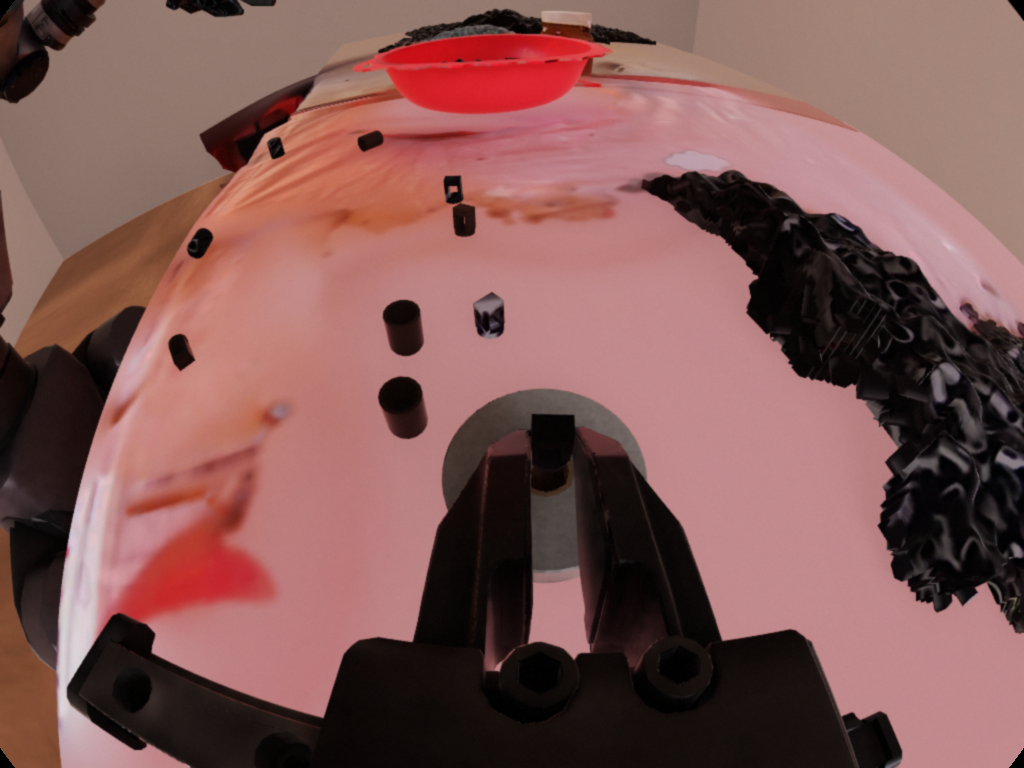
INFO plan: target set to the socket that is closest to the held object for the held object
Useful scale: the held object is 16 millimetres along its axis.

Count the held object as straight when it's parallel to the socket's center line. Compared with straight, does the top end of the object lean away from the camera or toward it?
toward
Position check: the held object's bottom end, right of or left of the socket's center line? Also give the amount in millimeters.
right, 0.4 mm
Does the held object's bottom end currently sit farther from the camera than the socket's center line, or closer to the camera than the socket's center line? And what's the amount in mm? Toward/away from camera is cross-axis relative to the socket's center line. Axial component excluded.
closer, 2.2 mm
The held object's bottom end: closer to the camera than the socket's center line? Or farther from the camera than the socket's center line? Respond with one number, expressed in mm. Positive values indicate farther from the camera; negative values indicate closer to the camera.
-2.2
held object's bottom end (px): (549, 452)
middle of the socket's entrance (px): (545, 470)
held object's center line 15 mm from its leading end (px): (553, 429)
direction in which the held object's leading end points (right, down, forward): [0.02, 0.49, 0.87]
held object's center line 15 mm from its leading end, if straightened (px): (552, 421)
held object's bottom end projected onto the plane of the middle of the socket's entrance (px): (546, 477)
